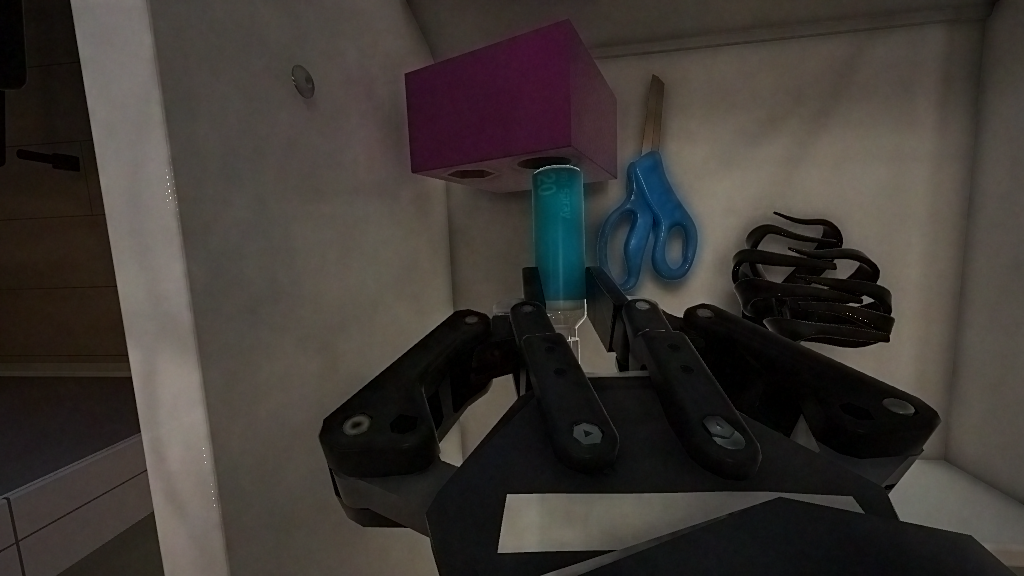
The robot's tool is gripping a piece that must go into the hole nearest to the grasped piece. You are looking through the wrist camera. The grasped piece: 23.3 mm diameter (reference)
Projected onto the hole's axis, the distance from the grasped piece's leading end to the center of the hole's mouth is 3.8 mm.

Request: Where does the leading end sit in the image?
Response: [556, 171]
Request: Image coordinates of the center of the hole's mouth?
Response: [544, 163]
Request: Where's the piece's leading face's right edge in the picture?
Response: [581, 170]
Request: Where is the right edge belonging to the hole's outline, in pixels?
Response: [571, 161]
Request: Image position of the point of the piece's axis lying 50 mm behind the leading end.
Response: [559, 279]
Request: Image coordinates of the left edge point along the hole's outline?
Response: [516, 165]
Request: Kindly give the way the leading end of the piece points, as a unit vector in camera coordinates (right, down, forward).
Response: [-0.03, -1.00, 0.01]
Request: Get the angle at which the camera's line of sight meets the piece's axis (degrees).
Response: 72.1°
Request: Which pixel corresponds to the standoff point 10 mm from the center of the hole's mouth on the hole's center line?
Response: [544, 185]
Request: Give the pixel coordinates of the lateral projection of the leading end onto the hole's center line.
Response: [544, 171]
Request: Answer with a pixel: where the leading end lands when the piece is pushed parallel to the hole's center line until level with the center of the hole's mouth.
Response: [556, 163]
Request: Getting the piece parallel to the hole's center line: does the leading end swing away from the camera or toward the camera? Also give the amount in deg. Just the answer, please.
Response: toward, 7.0°
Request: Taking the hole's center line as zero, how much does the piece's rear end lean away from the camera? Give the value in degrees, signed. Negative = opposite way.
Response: -7.0
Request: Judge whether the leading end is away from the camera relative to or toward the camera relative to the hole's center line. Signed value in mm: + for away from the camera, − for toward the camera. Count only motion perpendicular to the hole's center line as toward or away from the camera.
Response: +1
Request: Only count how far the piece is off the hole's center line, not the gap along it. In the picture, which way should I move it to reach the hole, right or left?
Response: left
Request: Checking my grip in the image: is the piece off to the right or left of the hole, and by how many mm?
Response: Right, 6 mm
